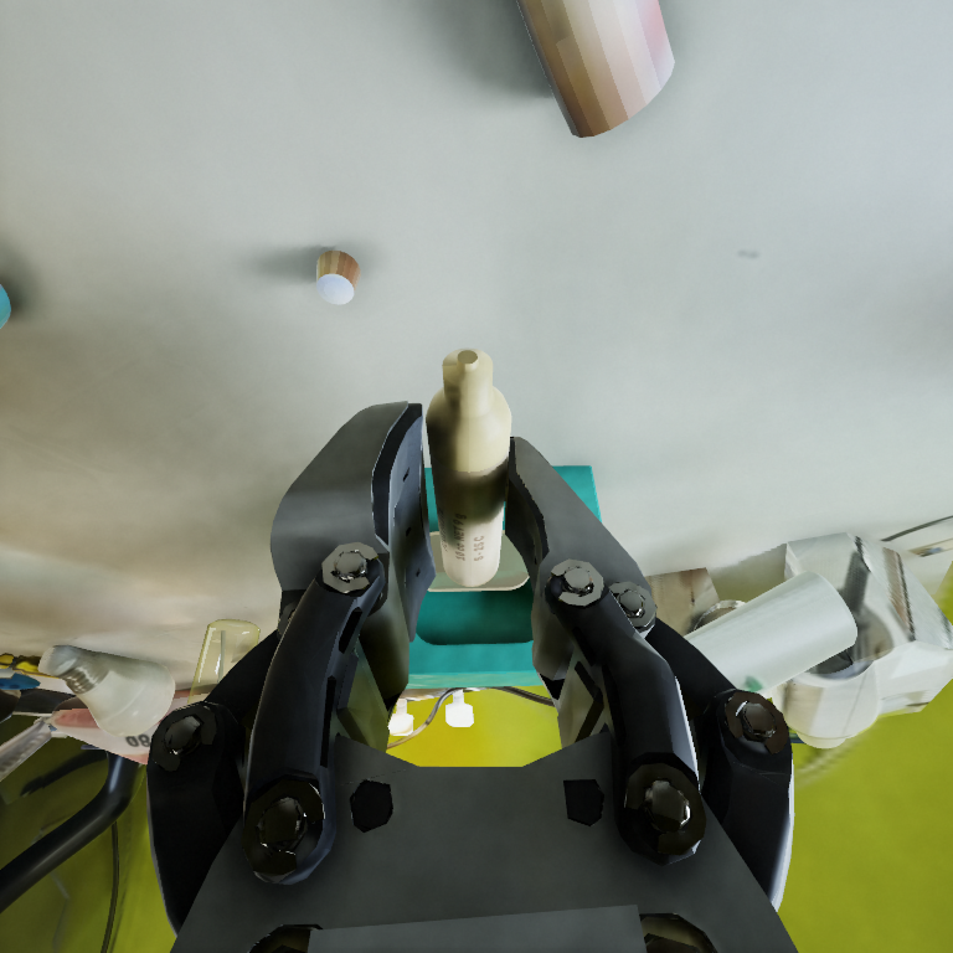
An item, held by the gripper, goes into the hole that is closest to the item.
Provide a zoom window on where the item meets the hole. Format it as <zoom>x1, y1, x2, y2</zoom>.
<zoom>250, 230, 750, 730</zoom>
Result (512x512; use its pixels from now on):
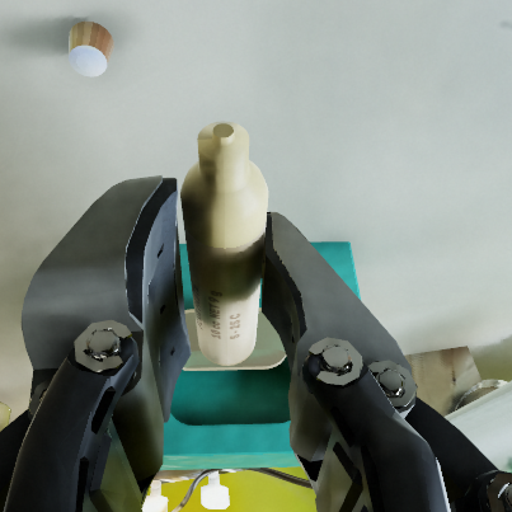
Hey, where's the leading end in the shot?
(227, 339)
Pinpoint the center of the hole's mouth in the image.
(235, 385)
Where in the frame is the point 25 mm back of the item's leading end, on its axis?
(226, 301)
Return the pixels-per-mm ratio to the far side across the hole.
3.2
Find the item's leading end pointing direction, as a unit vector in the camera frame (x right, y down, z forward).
[0.00, 0.57, 0.82]
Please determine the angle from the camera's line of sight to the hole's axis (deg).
20
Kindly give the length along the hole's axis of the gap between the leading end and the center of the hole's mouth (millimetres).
1.0
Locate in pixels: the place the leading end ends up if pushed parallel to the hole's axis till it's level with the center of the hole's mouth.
(227, 341)
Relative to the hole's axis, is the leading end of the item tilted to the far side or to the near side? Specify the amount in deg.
0°
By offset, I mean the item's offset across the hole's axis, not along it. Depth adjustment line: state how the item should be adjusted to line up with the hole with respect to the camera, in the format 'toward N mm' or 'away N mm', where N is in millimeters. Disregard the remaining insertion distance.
toward 14.9 mm
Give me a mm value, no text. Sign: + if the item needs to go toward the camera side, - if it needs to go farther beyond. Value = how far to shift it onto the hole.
14.9
